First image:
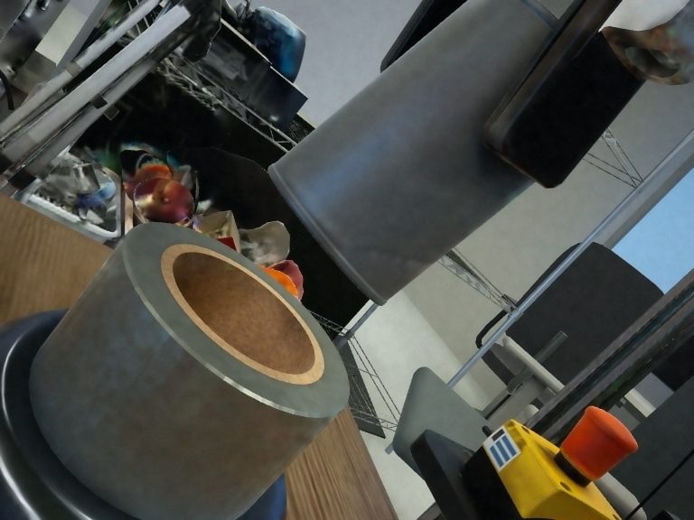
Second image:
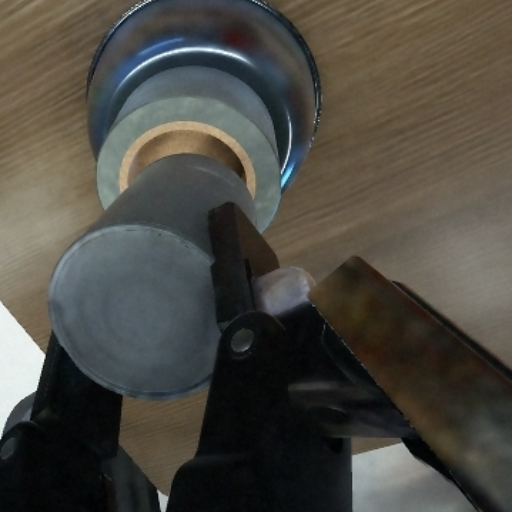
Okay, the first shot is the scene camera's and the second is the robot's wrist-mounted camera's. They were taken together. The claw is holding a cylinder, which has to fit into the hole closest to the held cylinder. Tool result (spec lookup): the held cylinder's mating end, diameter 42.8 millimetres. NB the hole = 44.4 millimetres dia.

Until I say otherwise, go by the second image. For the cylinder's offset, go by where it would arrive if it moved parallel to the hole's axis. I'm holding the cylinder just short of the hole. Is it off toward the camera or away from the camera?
It's off toward the camera.

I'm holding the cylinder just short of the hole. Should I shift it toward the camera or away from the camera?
I should shift it away from the camera.

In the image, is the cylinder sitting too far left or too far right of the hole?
Right

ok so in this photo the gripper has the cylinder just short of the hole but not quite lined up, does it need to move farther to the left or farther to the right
farther to the left

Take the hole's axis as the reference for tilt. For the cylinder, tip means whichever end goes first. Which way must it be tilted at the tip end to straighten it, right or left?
left

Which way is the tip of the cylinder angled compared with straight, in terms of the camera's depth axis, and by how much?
Away from the camera, 9°

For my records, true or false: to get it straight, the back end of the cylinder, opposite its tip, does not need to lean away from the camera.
False
